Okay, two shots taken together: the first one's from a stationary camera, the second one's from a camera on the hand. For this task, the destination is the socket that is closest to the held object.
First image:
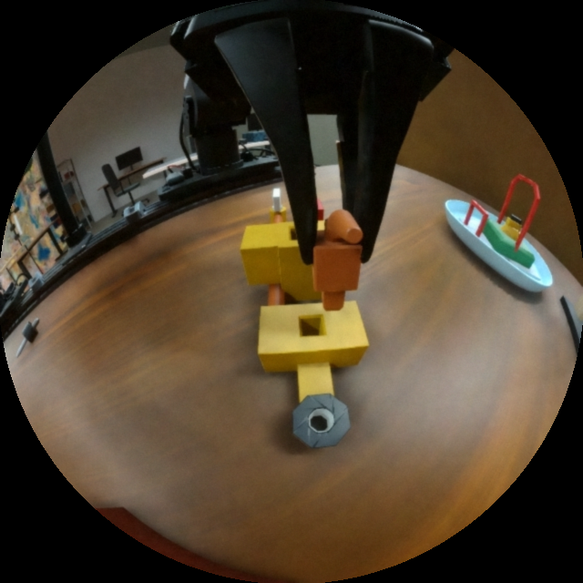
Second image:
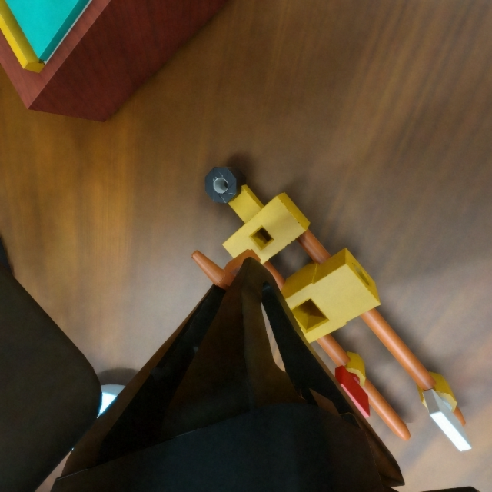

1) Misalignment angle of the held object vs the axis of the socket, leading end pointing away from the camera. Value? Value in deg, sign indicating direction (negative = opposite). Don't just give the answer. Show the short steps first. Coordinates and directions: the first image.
Leading end at x=331, y=306
30 mm back along its center line: x=335, y=236
If it were straight, that would be at x=341, y=243
The difference has a component of 7.1 px farther from the camera
At about 1.63 px/mm, that's 7.1 / 1.63 = 4.4 mm
Its rear end leans asin(4.4 / 30) = 8° that way, so its leading end points closer to the camera
So: -8
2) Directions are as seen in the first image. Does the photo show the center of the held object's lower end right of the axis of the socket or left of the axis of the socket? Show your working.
Leading end at x=331, y=306, socket at x=312, y=325
Gap along the axis ≈ 6.4 mm
Pushed straight in, it lands at x=330, y=316
Its miss has a component of 16.6 px right
Scale that way ≈ 2.36 px/mm
Offset = 16.6 / 2.36 = 7.0 mm
So: right
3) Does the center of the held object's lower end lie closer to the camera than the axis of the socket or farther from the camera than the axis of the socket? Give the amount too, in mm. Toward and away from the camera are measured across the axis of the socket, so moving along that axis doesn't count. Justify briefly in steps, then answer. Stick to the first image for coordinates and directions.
The first image: leading end at x=331, y=306, socket at x=312, y=325
The second image: leading end at x=251, y=255, socket at x=261, y=238
Let g be the gap along the axis, d the offset away from the first image's camera, and s the offset to the right in the first image
s ≈ 7.0 mm
In the first image it looks 8.1 mm out along the axis: 0.56 g + 0.83 d - 0.06 s = 8.1
In the second image it looks 3.8 mm across the axis (down is positive): 0.96 d - 0.28 s = 3.8
Solving: g = 6.3 mm, d = 6.0 mm
So: 6.0 mm farther
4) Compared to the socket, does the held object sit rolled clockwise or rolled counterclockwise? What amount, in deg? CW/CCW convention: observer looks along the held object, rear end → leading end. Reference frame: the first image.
4° clockwise
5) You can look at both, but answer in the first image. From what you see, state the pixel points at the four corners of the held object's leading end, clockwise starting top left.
x=322, y=301, x=338, y=300, x=341, y=311, x=324, y=312
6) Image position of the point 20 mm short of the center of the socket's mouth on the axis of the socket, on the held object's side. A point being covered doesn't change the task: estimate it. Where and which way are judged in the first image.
x=314, y=292
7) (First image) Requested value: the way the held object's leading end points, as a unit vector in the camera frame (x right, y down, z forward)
[0.08, 0.79, 0.60]
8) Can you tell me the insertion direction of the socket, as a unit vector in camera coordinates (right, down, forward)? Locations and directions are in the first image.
[0.04, 0.69, 0.72]
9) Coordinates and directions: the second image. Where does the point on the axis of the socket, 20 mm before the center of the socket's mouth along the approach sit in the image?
x=249, y=248
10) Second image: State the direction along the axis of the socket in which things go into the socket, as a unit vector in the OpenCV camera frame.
[0.34, -0.29, 0.90]
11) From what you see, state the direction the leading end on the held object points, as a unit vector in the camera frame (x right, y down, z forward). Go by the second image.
[0.21, -0.38, 0.90]
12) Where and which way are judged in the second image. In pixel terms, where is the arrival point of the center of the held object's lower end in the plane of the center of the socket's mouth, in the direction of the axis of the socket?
x=255, y=252
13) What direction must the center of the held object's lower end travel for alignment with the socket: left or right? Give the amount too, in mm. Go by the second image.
3.2 mm right
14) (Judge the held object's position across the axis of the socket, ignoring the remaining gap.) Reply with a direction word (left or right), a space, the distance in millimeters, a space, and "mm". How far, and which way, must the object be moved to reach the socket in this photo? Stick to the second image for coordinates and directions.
right 3.2 mm
